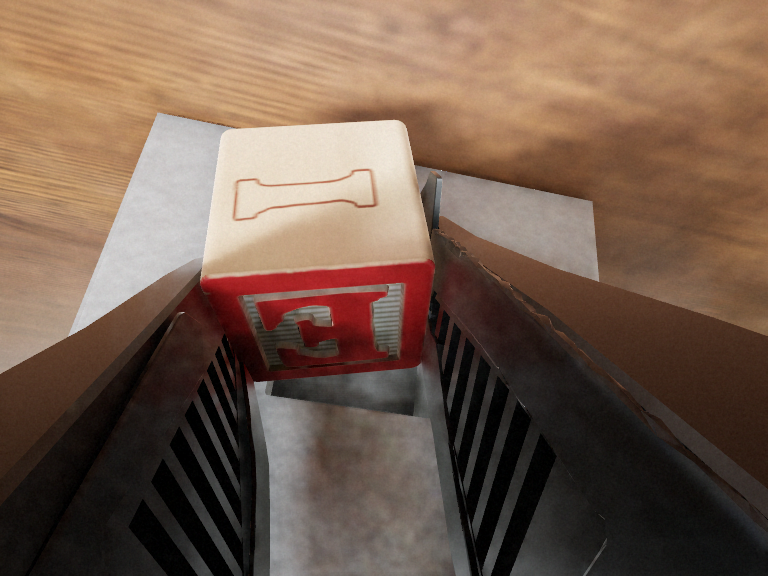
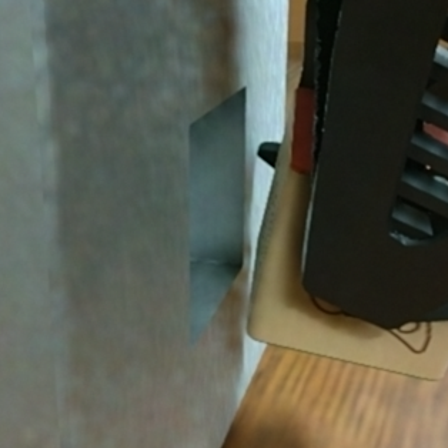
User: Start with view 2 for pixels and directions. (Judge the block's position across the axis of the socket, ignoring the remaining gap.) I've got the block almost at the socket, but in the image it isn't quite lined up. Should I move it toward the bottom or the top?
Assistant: bottom

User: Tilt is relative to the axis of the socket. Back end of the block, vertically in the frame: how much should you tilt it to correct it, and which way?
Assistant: 7°, up

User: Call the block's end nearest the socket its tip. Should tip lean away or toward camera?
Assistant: away

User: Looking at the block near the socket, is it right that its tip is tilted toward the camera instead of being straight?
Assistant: Yes

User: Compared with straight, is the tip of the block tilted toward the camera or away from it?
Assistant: The tip is tilted 14° toward the camera.

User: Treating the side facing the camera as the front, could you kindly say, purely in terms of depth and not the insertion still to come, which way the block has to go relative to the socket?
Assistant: Toward the front
